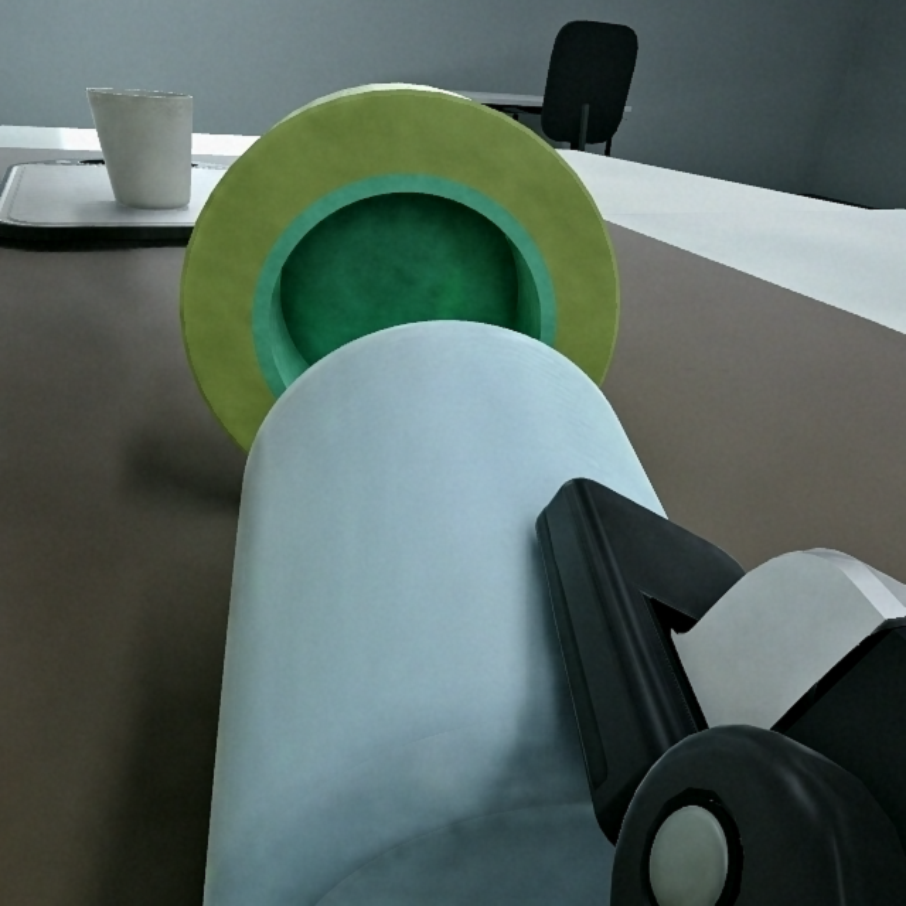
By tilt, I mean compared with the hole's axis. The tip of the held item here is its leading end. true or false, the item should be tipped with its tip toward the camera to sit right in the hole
true

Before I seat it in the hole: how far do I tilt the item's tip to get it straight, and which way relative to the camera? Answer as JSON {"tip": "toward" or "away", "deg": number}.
{"tip": "toward", "deg": 5}

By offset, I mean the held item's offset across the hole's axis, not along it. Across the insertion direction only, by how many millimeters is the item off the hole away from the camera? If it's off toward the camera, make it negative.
+5.9 mm

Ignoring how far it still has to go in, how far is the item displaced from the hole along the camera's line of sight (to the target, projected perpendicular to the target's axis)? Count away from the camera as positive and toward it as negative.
+5.9 mm
